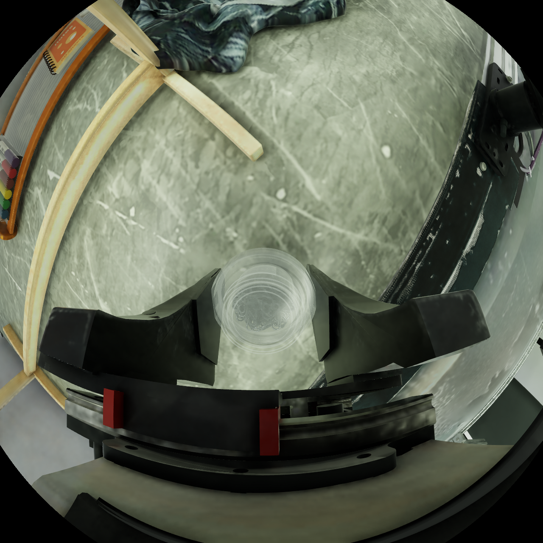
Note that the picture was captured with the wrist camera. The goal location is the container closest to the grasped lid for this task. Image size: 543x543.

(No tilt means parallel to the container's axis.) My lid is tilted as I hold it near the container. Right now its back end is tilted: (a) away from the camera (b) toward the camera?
a
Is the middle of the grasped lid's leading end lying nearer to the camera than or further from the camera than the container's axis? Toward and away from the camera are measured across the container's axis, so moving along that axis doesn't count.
Nearer
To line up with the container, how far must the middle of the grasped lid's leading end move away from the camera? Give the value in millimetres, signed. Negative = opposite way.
21.8
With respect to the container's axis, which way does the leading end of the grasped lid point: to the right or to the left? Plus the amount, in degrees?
Left, 1°
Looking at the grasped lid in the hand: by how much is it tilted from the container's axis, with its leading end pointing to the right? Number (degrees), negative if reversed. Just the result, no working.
-1
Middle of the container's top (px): [261, 319]
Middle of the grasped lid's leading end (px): [263, 296]
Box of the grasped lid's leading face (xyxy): [215, 247, 312, 336]
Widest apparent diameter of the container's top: 72 px
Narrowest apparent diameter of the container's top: 62 px
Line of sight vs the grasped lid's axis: 26°
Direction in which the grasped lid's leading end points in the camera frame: [0.00, -0.33, 0.94]
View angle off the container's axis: 29°
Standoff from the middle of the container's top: 10.8 mm
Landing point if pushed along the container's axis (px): [264, 289]
